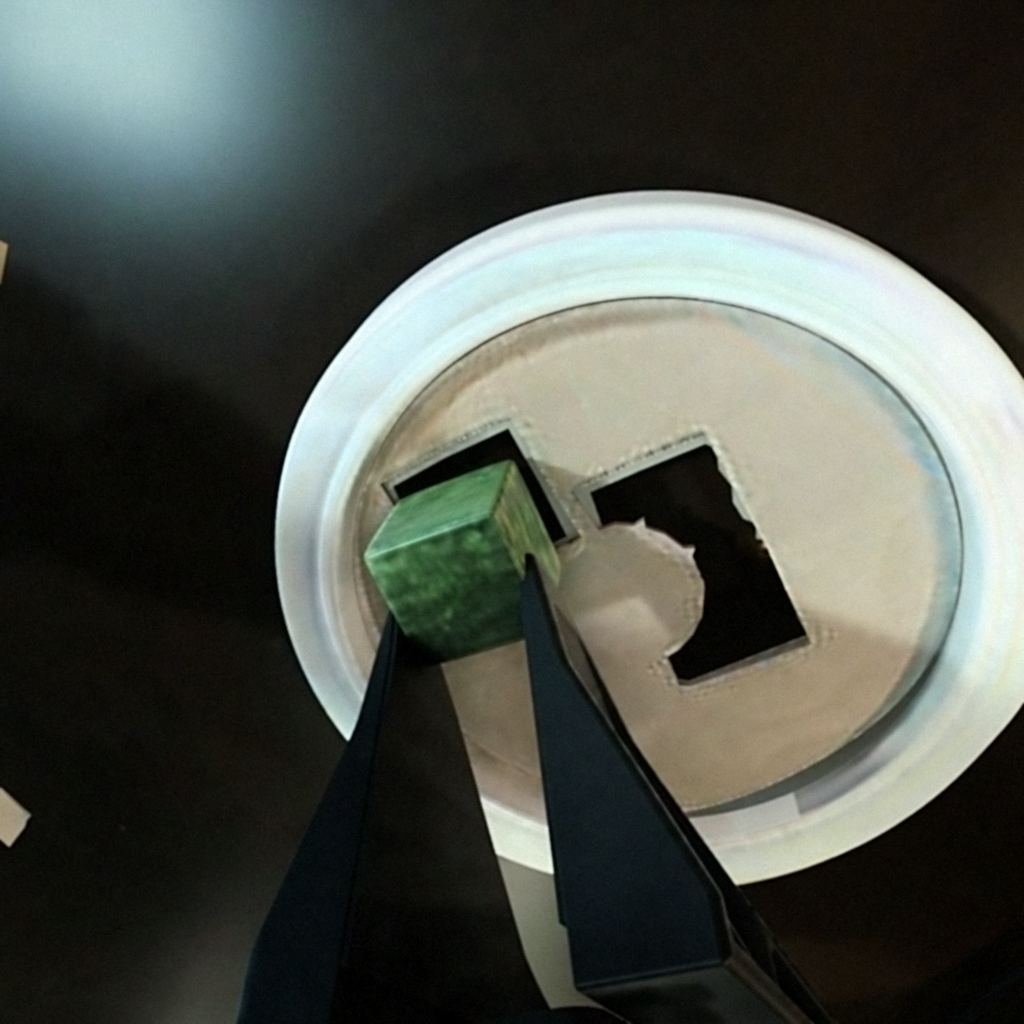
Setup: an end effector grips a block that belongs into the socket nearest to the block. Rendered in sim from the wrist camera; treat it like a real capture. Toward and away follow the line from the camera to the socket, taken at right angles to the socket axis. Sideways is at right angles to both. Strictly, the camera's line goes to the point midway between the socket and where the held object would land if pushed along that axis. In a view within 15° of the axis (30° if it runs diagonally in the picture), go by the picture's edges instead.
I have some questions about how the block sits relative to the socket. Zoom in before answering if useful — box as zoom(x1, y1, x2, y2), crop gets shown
zoom(340, 290, 730, 680)
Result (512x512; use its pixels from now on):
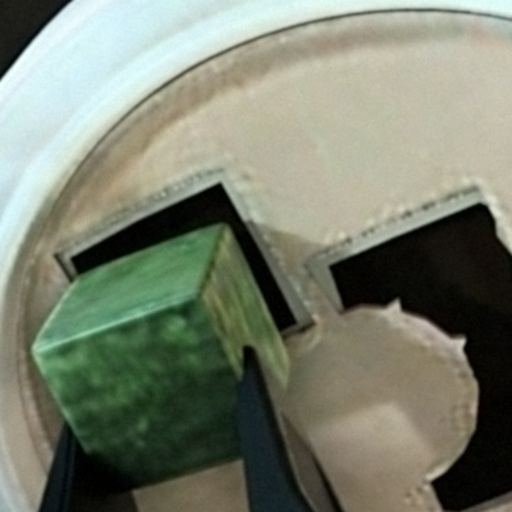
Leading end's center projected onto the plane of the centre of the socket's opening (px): [188, 308]
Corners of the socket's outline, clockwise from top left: [47, 255], [219, 163], [316, 325], [148, 403]
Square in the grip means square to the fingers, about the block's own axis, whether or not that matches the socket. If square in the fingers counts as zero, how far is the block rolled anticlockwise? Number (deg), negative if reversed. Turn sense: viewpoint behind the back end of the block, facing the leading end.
-2.4
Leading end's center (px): [185, 316]
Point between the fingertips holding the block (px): [179, 396]
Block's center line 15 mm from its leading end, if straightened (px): [169, 355]
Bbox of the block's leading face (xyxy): [76, 216, 292, 406]
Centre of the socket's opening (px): [181, 290]
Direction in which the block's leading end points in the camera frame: [0.13, -0.41, 0.90]
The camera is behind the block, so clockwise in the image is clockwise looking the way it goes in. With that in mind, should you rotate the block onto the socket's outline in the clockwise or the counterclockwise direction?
Rotate it in the counterclockwise direction.
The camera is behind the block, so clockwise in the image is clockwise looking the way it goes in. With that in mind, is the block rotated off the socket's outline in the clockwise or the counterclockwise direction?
It's rotated off in the clockwise direction.
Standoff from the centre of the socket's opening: 0.003 m
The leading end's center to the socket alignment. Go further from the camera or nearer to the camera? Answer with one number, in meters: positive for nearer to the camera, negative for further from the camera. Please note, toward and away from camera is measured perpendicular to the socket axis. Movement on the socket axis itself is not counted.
0.003
